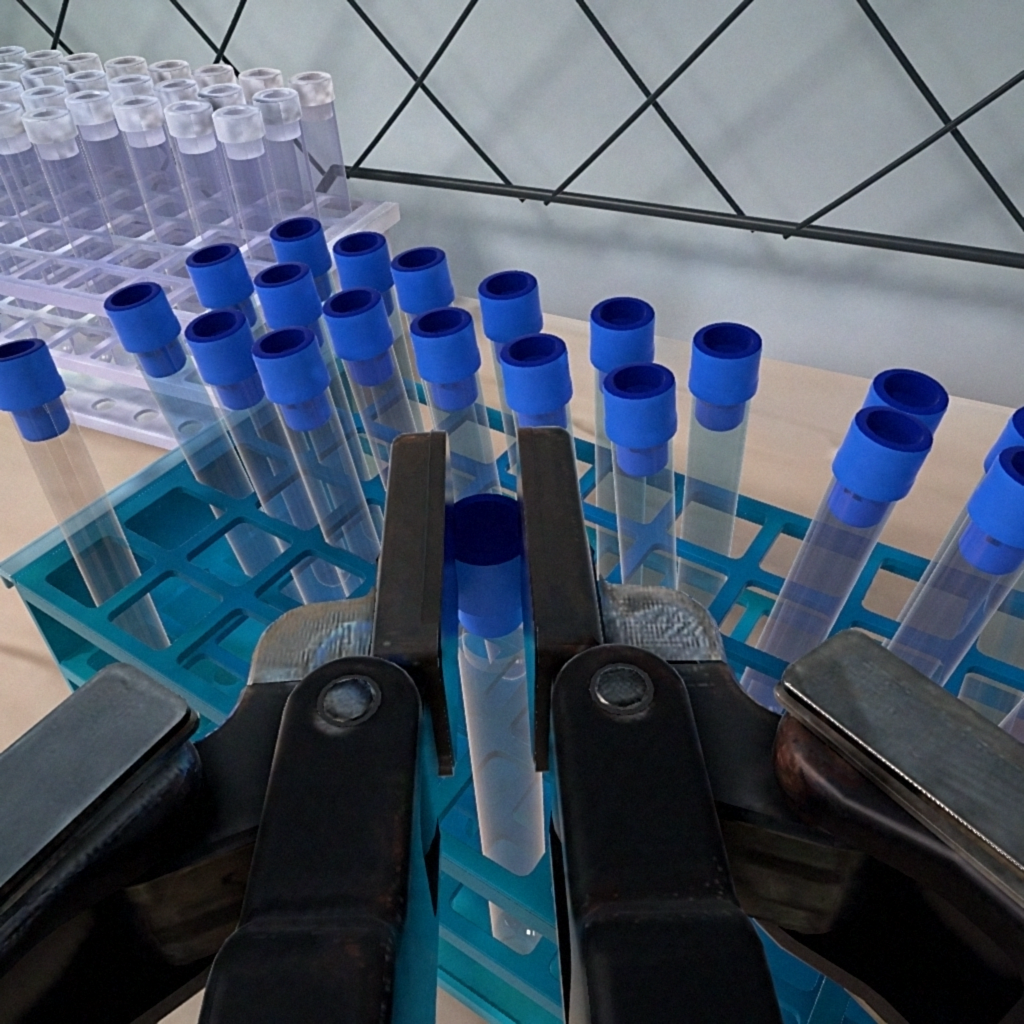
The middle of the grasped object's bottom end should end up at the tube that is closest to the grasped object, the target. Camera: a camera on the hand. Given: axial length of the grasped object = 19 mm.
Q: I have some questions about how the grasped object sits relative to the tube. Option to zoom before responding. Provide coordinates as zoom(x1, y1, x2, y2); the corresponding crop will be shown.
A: zoom(370, 440, 640, 710)
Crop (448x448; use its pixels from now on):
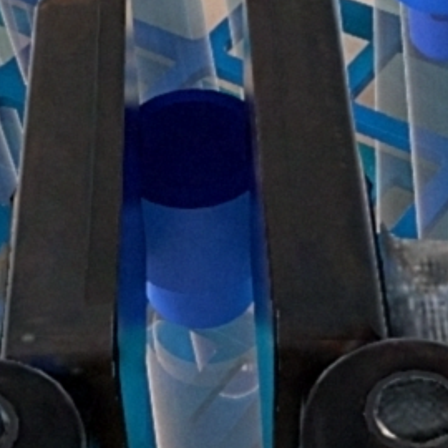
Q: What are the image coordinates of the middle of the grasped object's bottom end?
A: (203,288)
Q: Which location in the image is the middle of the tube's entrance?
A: (209,320)
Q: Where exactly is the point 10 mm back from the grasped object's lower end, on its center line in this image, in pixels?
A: (197,216)
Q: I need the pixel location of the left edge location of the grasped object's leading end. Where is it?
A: (146,293)
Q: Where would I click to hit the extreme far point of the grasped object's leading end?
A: (199,244)
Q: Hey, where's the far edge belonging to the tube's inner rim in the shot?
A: (206,279)
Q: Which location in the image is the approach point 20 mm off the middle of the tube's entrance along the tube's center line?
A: (195,150)
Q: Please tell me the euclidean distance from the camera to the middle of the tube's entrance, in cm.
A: 13.1 cm
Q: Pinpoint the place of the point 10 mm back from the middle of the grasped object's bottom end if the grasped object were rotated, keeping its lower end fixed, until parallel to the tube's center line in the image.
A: (196,207)
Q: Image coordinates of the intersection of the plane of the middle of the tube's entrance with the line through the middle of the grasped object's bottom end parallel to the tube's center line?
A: (203,298)
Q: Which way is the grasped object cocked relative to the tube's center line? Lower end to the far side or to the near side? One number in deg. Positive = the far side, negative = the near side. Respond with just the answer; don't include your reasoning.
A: +6
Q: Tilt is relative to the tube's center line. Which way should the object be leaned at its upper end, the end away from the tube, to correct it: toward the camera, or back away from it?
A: Back away from it
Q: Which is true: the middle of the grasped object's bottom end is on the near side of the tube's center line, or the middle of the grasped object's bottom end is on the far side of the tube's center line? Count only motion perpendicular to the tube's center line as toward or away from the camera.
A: far side
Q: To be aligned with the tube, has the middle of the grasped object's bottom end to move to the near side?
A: yes
